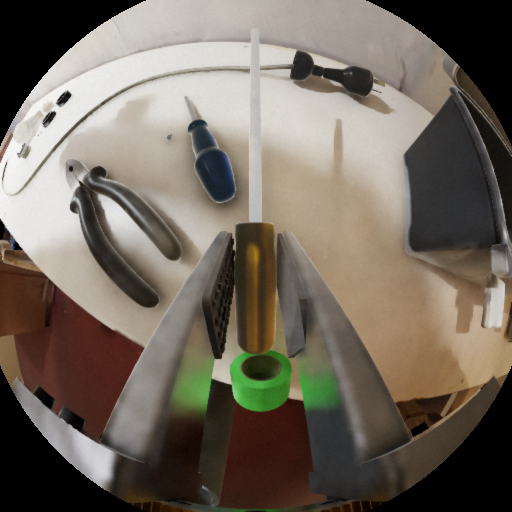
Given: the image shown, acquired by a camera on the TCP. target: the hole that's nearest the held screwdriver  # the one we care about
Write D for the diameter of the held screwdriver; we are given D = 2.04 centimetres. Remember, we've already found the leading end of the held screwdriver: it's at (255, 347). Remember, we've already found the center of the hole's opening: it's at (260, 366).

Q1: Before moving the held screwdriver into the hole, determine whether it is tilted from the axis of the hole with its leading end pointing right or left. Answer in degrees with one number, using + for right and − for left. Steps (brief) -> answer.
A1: Leading end at (255, 347)
50 mm back along its center line: (255, 255)
If it were straight, that would be at (252, 255)
The difference has a component of 2.4 px right
At about 2.17 px/mm, that's 2.4 / 2.17 = 1.1 mm
Its tail end leans asin(1.1 / 50) = 1° that way, so its leading end points left
Answer: -1

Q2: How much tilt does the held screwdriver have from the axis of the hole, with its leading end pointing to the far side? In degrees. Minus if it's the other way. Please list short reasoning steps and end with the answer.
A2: If it were straight, the held screwdriver would be seen about 54° from end-on
It's seen about 55° from end-on
Its tail end leans 55 - 54 = 1° to the far side, so its leading end points to the near side
Answer: -1

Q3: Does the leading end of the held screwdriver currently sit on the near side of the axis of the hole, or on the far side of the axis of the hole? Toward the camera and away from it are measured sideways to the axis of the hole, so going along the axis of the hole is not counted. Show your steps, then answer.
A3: Leading end at (255, 347), hole at (260, 366)
Gap along the axis ≈ 10.3 mm
Pushed straight in, it lands at (256, 361)
Its miss has a component of 5.9 px to the far side
Scale that way ≈ 1.13 px/mm
Offset = 5.9 / 1.13 = 5.2 mm
Answer: Far side

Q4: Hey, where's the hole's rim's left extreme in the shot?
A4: (241, 367)

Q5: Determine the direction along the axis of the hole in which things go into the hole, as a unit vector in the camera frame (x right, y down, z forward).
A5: [0.03, 0.99, 0.16]
